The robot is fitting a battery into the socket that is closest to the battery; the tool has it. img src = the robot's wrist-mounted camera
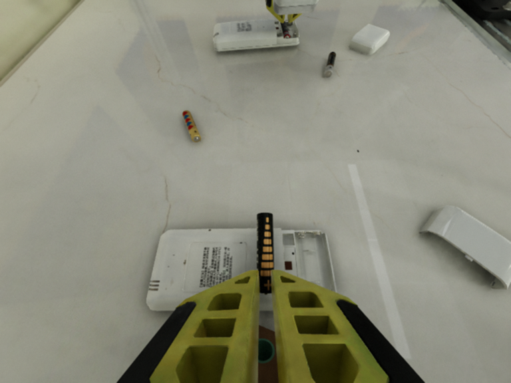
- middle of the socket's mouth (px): (262, 349)
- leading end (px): (265, 294)
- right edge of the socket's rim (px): (272, 350)
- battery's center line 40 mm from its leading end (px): (264, 221)
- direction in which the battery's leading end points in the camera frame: [-0.01, 0.95, -0.31]
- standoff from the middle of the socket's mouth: 2.92 cm
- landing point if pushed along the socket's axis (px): (266, 341)

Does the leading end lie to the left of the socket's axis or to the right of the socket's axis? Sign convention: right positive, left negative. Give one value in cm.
0.24

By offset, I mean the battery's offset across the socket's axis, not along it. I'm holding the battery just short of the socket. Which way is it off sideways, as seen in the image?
Right.

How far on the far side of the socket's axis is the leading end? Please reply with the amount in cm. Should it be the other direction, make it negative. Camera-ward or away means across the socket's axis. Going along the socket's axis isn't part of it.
0.48

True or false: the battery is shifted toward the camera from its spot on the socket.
False

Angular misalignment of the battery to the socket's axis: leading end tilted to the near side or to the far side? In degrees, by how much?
near side, 24°
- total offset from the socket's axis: 0.53 cm
